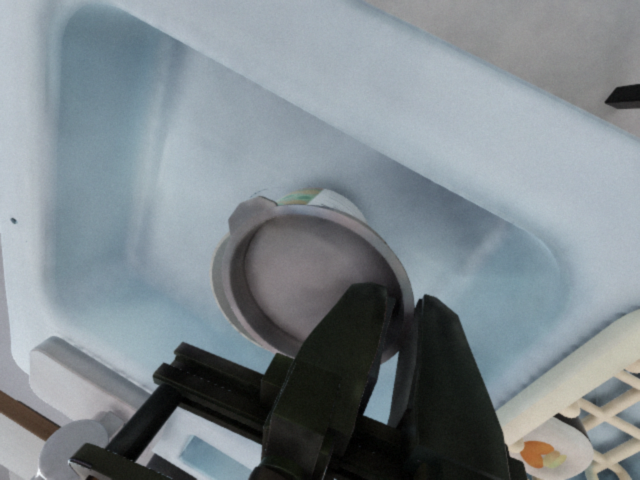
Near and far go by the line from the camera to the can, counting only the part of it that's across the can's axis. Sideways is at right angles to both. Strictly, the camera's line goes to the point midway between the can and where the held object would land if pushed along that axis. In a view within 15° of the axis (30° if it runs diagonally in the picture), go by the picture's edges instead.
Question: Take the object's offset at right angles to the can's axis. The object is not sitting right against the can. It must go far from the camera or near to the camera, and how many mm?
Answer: Far from the camera, by 17.3 mm.
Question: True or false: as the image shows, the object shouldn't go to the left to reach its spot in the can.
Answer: False
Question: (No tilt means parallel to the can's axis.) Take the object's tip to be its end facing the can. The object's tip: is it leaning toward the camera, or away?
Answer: toward
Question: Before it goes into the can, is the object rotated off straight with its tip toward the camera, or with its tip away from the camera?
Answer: It's rotated with its tip toward the camera.
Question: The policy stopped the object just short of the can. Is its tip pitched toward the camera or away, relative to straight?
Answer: Its tip is pitched toward the camera.
